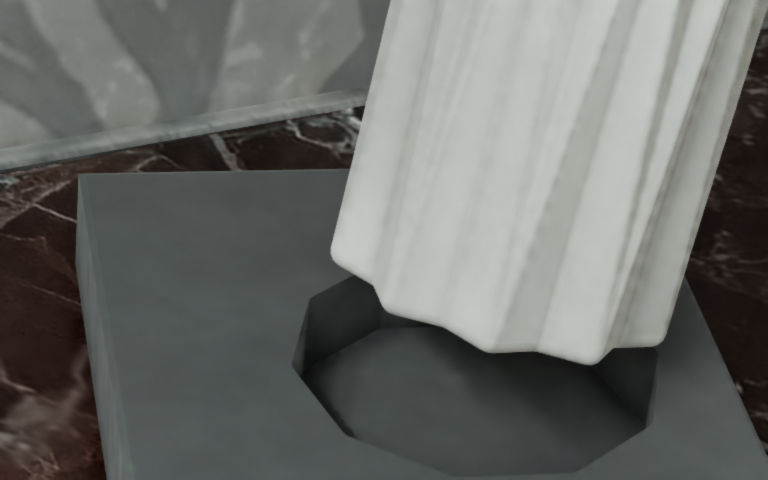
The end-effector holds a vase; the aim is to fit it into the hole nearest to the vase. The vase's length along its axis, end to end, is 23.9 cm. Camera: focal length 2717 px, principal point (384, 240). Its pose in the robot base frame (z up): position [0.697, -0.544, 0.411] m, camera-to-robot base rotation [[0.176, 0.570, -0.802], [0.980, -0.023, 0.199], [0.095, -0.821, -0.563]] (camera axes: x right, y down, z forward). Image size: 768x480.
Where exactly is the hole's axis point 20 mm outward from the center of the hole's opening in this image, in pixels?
(487, 290)

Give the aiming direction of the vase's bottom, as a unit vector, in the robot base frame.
[0.17, -0.17, -0.97]

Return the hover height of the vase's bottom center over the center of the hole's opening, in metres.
0.018 m

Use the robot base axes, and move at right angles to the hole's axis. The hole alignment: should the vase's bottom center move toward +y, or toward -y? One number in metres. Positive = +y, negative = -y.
-0.004

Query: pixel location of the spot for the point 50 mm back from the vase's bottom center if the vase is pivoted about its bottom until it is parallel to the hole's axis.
(523, 104)

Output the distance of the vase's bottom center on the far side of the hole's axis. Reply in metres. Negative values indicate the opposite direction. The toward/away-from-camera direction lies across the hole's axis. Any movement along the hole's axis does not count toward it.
0.005

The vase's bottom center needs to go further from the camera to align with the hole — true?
no

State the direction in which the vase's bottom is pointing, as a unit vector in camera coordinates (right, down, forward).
[-0.23, 0.90, 0.38]

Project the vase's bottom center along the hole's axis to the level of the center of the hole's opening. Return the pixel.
(488, 347)

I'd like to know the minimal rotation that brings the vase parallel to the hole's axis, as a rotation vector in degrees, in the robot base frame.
[10, 10, 0]

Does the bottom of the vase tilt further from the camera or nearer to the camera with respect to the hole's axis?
nearer

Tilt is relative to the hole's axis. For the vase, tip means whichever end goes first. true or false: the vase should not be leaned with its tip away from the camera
false

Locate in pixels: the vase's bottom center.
(497, 286)

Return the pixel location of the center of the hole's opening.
(477, 359)

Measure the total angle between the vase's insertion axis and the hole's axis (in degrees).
14°
